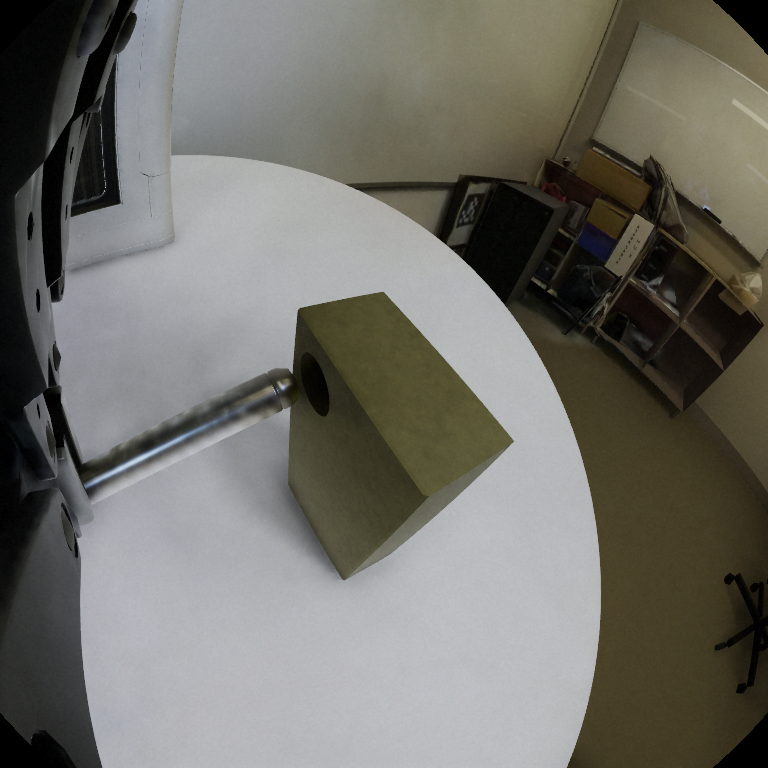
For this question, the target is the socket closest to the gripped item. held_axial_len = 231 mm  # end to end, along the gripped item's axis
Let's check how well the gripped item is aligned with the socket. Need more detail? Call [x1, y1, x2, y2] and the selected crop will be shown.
[160, 260, 370, 470]
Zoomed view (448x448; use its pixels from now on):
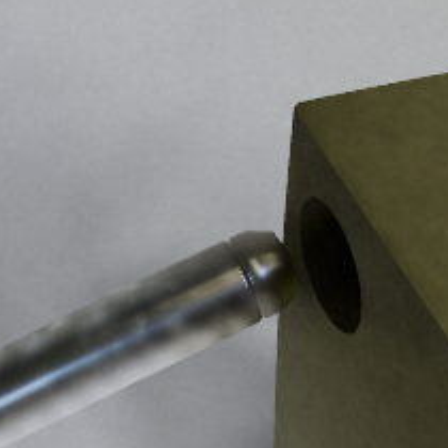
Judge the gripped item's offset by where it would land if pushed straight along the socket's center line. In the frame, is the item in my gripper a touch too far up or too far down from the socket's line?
up
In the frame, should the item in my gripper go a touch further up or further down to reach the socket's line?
down
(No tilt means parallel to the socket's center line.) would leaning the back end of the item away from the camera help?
no
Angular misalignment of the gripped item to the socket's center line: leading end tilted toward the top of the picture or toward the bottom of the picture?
up
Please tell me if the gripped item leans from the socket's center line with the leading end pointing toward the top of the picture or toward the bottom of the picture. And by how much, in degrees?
up, 5°
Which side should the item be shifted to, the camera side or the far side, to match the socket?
The camera side, 10.6 mm.
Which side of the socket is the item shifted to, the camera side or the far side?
The far side, 10.6 mm.
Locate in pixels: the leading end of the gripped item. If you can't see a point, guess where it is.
(292, 258)
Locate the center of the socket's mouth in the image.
(328, 266)
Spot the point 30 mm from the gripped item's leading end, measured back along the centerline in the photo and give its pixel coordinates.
(68, 355)
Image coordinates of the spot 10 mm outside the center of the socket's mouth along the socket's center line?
(244, 294)
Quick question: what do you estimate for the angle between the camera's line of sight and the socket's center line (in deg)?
70°
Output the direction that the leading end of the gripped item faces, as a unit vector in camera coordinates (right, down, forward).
[0.84, -0.38, 0.38]
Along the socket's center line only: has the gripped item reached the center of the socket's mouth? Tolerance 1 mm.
yes
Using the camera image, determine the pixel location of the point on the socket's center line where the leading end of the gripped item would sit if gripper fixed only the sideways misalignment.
(325, 267)
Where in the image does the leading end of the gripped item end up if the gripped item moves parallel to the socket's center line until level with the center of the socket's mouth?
(295, 257)
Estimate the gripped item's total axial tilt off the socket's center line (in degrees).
9°
